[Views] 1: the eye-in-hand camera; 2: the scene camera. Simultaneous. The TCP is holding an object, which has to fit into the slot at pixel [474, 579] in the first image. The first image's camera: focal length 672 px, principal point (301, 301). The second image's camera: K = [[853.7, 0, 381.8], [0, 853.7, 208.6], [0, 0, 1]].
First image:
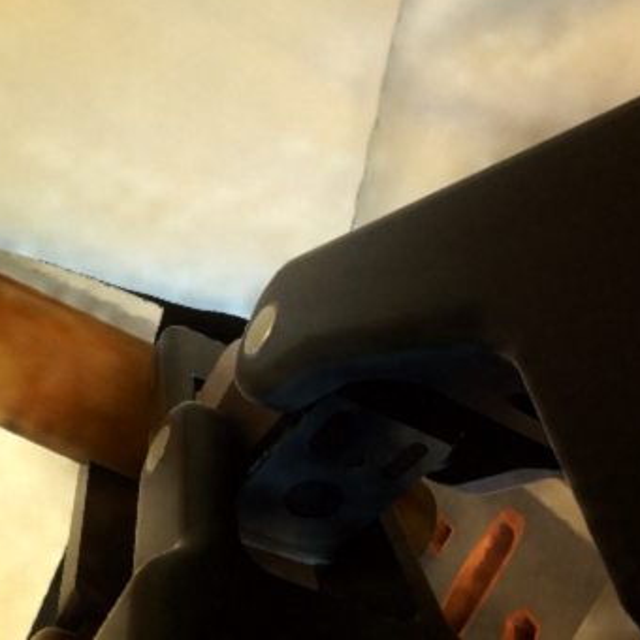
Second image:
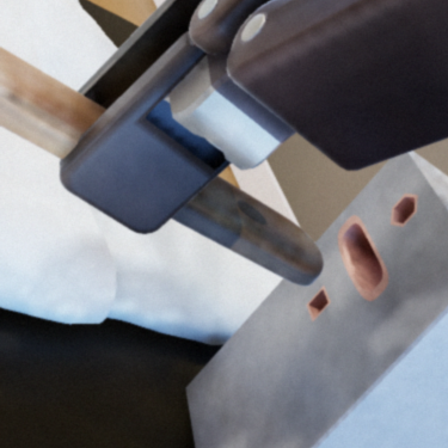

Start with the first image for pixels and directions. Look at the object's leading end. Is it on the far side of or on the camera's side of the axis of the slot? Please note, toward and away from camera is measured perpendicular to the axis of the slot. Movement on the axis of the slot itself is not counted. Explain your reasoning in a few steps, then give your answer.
The first image: leading end at (418, 542), slot at (474, 579)
The second image: leading end at (312, 263), slot at (360, 257)
Let g be the gap along the axis, d the offset away from the first image's camera, and s the offset downward in the first image
s ≈ -2.1 mm
In the first image it looks 11.6 mm out along the axis: 0.79 g + 0.62 d + 0.01 s = 11.6
In the second image it looks 6.9 mm across the axis (down is positive): 1.0 d + 0.01 s = 6.9
Solving: g = 9.3 mm, d = 6.9 mm
Answer: far side
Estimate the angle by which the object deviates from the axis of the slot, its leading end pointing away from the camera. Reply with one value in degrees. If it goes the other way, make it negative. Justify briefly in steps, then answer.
If it were straight, the object would be seen about 57° from end-on
It's seen about 57° from end-on
Its tail end leans 57 - 57 = 0°
Answer: 0
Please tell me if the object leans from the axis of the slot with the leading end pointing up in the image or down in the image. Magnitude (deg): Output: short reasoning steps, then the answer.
Leading end at (418, 542)
50 mm back along its center line: (184, 434)
If it were straight, that would be at (183, 437)
The difference has a component of 3.0 px up in the image
At about 6.08 px/mm, that's 3.0 / 6.08 = 0.5 mm
Its tail end leans asin(0.5 / 50) = 1° that way, so its leading end points down in the image
Answer: down, 1°
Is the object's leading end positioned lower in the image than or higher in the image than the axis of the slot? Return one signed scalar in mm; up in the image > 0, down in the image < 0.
2.1
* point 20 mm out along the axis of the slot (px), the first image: (386, 541)
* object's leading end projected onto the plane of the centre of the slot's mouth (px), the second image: (341, 279)
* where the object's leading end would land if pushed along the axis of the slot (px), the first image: (456, 559)
